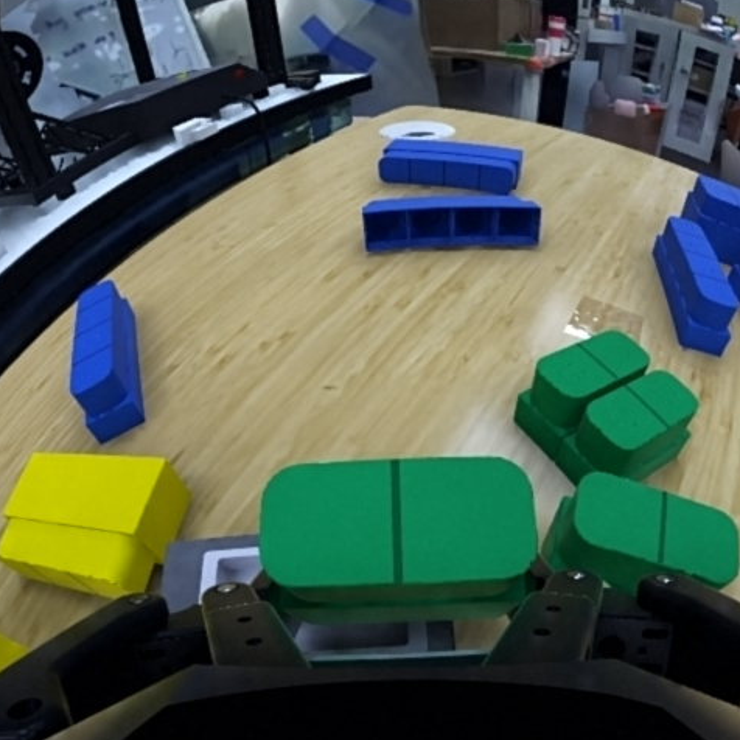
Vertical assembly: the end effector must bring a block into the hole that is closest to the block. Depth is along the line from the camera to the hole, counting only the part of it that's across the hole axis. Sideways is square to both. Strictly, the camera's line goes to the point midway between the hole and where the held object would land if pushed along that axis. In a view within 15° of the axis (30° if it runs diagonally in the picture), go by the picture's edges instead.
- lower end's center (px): [403, 574]
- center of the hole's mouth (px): [305, 599]
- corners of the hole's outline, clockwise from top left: [217, 558], [402, 543], [409, 645], [209, 655]
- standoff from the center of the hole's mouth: 6 mm
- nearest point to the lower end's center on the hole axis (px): [300, 592]
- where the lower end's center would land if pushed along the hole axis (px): [404, 581]
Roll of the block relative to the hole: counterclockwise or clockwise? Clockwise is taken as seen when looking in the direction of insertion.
clockwise
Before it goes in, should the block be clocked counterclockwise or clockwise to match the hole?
counterclockwise
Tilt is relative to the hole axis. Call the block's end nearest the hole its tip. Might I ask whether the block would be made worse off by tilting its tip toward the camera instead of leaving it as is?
No
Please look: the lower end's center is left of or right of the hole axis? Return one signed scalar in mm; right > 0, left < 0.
33
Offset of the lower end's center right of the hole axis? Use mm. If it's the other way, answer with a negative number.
33
